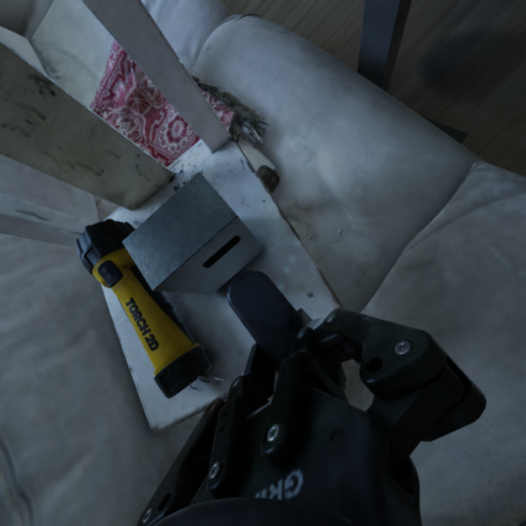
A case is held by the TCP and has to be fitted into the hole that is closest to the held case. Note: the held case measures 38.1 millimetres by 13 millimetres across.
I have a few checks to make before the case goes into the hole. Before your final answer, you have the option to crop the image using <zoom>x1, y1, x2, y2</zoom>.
<zoom>180, 190, 360, 370</zoom>
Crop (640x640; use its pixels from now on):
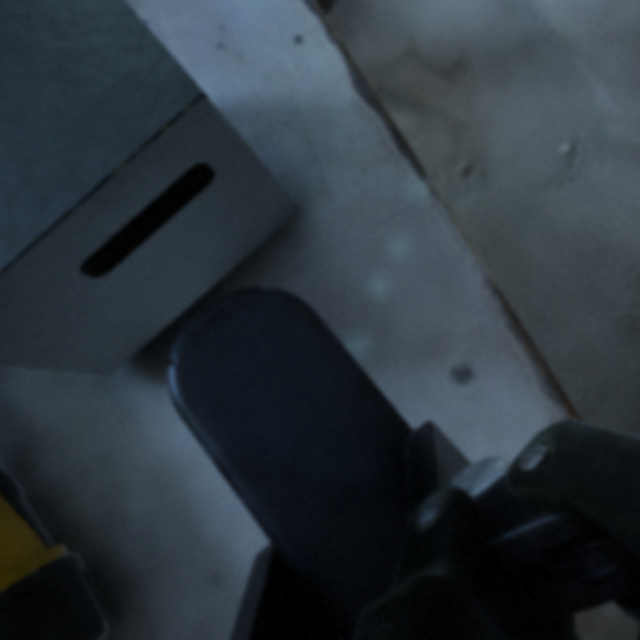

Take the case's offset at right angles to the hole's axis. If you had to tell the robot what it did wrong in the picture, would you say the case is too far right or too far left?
I'd say it's too far left.

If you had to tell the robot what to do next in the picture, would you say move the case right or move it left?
I'd say move it right.

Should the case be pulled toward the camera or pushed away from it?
pulled

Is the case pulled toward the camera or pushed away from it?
pushed

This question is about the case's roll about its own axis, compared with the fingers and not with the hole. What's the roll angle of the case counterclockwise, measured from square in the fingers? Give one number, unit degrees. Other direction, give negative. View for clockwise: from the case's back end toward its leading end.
-18.1

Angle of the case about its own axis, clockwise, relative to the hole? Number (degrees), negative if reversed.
9.1
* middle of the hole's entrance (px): (148, 221)
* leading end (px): (207, 311)
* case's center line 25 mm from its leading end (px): (273, 396)
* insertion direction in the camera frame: [-0.62, -0.74, 0.28]
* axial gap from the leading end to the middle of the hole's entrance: 25.0 mm
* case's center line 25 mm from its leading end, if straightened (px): (273, 396)
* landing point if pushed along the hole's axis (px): (145, 232)
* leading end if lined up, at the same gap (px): (211, 301)
